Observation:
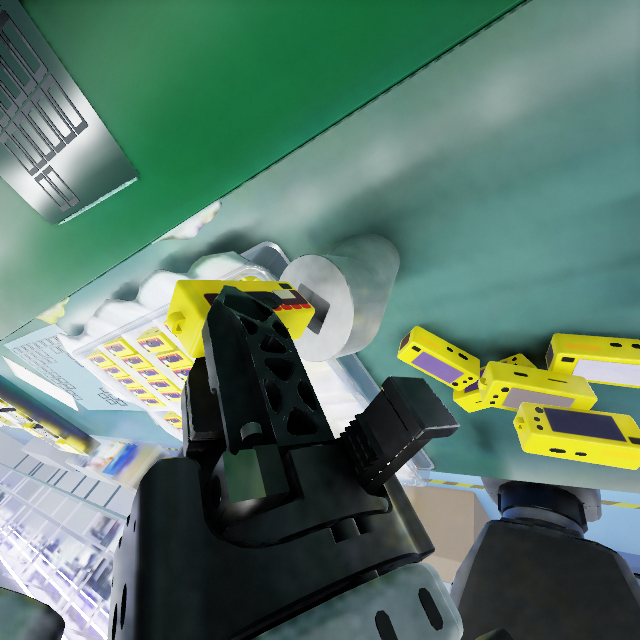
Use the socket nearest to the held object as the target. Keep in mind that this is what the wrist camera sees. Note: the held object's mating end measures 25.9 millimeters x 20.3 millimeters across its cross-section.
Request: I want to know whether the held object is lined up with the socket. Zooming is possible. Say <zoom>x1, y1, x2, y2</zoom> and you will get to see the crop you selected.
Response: <zoom>140, 170, 440, 470</zoom>
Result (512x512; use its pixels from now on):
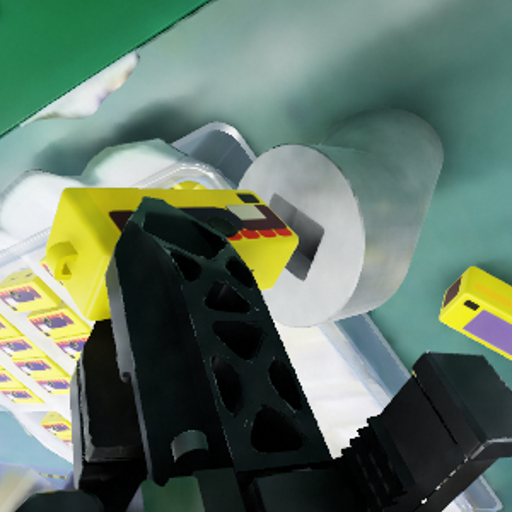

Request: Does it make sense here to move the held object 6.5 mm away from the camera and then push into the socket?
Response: Not yet. Roll the held object 9 degrees counterclockwise, as seen from its rear end. Then make that move, and slide it straight in.

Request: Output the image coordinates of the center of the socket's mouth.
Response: [288, 236]

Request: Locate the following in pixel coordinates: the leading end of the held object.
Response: [264, 238]

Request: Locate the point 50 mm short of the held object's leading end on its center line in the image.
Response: [115, 250]

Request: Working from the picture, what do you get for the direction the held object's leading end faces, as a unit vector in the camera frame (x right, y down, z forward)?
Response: [0.65, -0.08, 0.76]

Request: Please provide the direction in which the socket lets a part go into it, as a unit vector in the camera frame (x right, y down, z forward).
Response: [0.67, -0.08, 0.74]

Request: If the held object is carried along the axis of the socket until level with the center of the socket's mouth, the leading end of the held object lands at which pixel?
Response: [302, 235]

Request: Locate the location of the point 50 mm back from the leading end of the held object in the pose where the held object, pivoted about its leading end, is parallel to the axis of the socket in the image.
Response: [113, 251]
